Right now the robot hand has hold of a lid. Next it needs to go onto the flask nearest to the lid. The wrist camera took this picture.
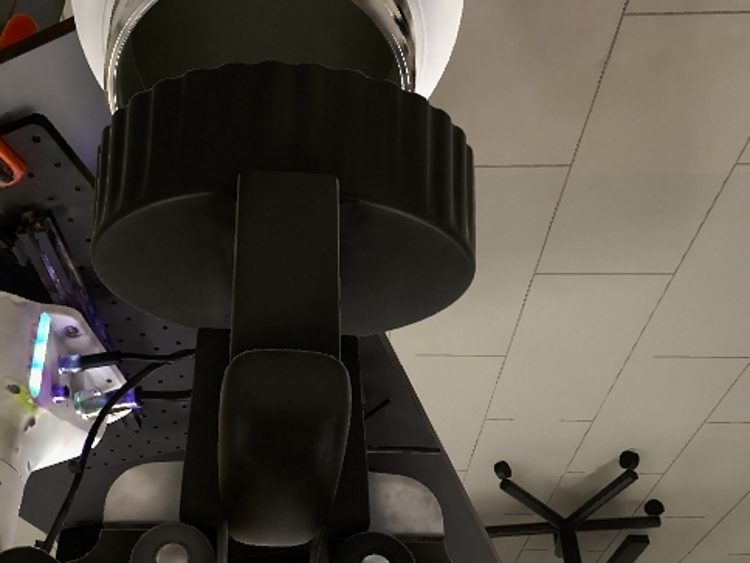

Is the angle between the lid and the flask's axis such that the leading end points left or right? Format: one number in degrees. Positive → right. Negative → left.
0
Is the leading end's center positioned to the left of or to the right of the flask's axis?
Right
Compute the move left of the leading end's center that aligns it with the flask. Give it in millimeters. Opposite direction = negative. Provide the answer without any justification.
6
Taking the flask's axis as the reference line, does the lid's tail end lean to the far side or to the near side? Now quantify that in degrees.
Far side, 19 degrees
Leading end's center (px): (285, 175)
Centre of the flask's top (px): (258, 109)
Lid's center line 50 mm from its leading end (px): (269, 435)
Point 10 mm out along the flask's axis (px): (255, 141)
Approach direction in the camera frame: [0.04, -0.81, 0.58]
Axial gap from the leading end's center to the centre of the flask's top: 20 mm
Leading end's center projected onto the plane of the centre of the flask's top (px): (287, 110)
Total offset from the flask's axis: 6 mm
